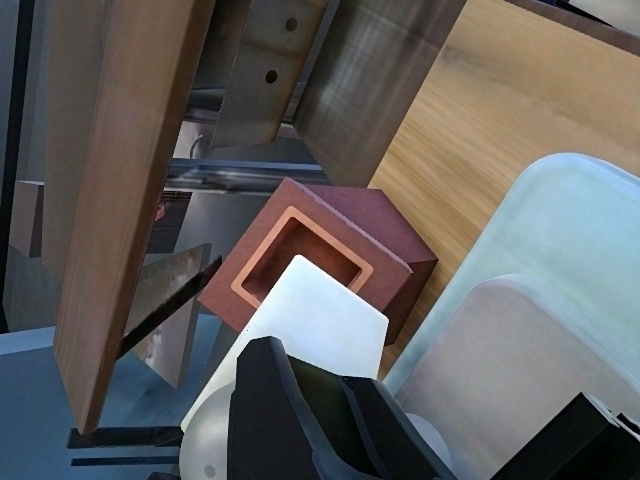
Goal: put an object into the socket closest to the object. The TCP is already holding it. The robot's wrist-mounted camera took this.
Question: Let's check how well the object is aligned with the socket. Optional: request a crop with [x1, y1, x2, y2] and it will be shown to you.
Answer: [160, 160, 430, 430]
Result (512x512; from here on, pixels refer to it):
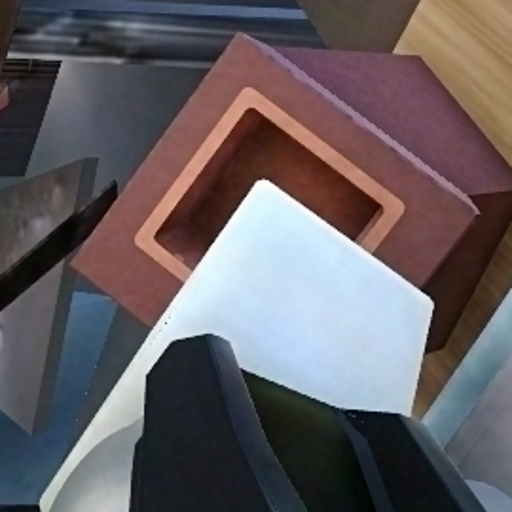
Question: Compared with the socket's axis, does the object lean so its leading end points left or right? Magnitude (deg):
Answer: right, 2°
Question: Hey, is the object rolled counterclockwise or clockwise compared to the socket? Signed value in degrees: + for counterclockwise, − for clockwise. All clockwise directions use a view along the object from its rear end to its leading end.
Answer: 1
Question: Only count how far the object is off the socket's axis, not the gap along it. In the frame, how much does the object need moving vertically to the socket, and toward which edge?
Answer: 10.8 mm, toward the top edge
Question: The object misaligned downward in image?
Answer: Yes
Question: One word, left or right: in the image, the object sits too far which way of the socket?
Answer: right
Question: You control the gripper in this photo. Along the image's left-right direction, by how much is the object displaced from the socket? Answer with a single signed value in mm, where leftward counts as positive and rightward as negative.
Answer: -10.1 mm
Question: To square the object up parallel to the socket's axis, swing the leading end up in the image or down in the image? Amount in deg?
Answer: down, 7°
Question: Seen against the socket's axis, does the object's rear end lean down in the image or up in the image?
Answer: down
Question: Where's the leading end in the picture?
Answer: (290, 316)
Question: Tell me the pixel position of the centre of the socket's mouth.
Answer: (267, 224)
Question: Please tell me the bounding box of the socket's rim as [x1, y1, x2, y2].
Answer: [150, 104, 387, 343]
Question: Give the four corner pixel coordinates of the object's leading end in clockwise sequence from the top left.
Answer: (264, 174), (436, 299), (314, 452), (151, 333)
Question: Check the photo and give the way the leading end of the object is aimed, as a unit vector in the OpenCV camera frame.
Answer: [0.14, -0.16, 0.98]
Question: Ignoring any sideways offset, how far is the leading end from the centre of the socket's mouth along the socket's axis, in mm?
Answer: Can't tell exactly from nearly end-on: roughly 25 to 44 mm. A side view would settle it.
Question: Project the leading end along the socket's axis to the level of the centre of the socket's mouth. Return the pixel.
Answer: (313, 275)
